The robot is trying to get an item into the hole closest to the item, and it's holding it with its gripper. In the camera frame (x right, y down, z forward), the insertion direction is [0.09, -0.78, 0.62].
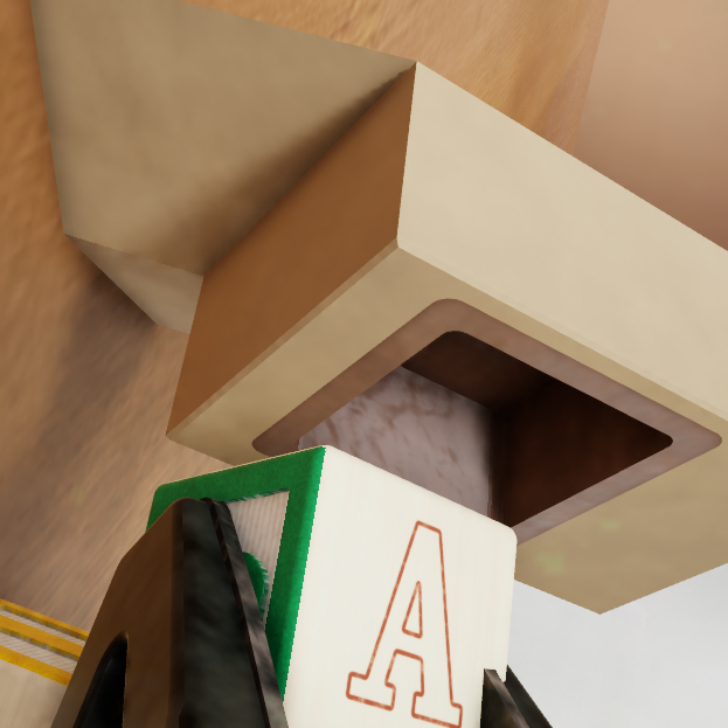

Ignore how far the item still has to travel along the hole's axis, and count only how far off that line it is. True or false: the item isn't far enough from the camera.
False
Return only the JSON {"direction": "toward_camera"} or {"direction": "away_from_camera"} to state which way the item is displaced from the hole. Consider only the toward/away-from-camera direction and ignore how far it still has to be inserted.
{"direction": "away_from_camera"}
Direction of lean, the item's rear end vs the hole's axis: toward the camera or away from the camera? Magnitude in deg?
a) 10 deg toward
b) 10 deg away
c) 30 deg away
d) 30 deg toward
b
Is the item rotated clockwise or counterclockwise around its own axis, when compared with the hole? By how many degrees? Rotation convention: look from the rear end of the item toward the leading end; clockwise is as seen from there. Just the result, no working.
clockwise, 11 deg
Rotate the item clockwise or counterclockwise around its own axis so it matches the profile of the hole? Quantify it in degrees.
counterclockwise, 11 deg
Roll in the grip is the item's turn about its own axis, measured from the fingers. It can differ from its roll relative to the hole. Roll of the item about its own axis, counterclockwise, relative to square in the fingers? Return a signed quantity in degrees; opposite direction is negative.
-9
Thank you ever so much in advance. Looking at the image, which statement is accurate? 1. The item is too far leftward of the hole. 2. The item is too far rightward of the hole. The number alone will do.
1
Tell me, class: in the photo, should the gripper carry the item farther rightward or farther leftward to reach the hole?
It should carry it farther rightward.
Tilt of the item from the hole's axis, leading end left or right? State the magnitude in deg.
right, 2 deg
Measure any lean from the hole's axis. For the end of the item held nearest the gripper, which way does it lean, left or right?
left
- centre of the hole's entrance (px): (478, 443)
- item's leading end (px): (335, 504)
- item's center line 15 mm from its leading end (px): (314, 639)
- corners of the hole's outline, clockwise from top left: (289, 445), (453, 326), (679, 441), (498, 534)
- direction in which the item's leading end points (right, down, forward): [0.13, -0.87, 0.47]
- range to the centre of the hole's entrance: 13.5 cm
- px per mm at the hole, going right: 8.8
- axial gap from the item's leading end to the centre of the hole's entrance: 7 mm
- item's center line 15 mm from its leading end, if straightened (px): (319, 632)
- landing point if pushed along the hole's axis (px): (343, 448)
